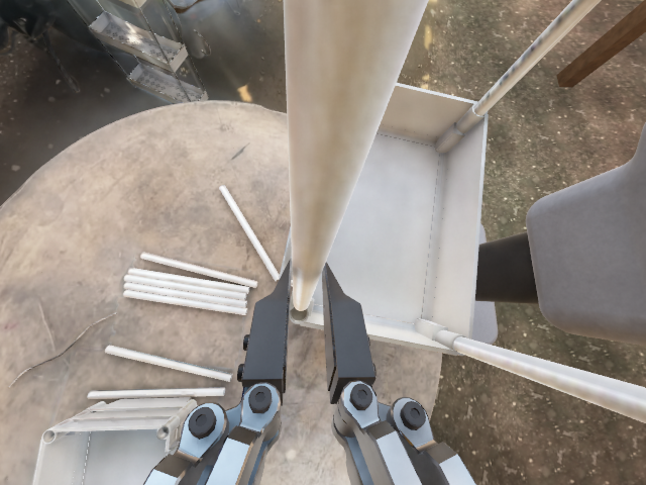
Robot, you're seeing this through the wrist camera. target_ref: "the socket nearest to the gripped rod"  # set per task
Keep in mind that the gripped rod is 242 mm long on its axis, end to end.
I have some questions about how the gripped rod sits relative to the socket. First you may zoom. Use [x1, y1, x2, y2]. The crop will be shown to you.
[240, 250, 350, 360]
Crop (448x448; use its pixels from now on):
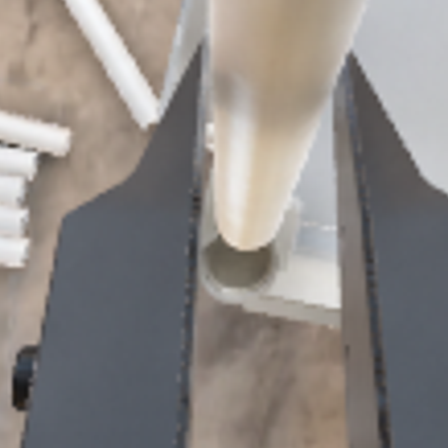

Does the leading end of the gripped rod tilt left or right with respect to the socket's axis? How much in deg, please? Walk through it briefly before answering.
Leading end at (248, 216)
50 mm back along its center line: (255, 177)
If it were straight, that would be at (247, 228)
The difference has a component of 6.7 px right
At about 5.74 px/mm, that's 6.7 / 5.74 = 1.2 mm
Its back end leans asin(1.2 / 50) = 1° that way, so its leading end points left
Answer: Left, 1 degree

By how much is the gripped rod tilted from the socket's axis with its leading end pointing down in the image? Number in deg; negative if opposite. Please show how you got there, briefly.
Leading end at (248, 216)
50 mm back along its center line: (255, 177)
If it were straight, that would be at (247, 228)
The difference has a component of 51.2 px up in the image
At about 5.86 px/mm, that's 51.2 / 5.86 = 8.7 mm
Its back end leans asin(8.7 / 50) = 10° that way, so its leading end points down in the image
Answer: +10

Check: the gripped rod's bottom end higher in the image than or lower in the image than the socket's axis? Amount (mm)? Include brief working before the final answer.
Leading end at (248, 216), socket at (237, 261)
Gap along the axis ≈ 2.1 mm
Pushed straight in, it lands at (248, 216)
Its miss has a component of 45.2 px up in the image
Scale that way ≈ 4.66 px/mm
Offset = 45.2 / 4.66 = 9.7 mm
Answer: Higher, 9.7 mm

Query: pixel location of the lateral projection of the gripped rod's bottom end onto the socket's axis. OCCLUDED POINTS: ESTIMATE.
(237, 262)
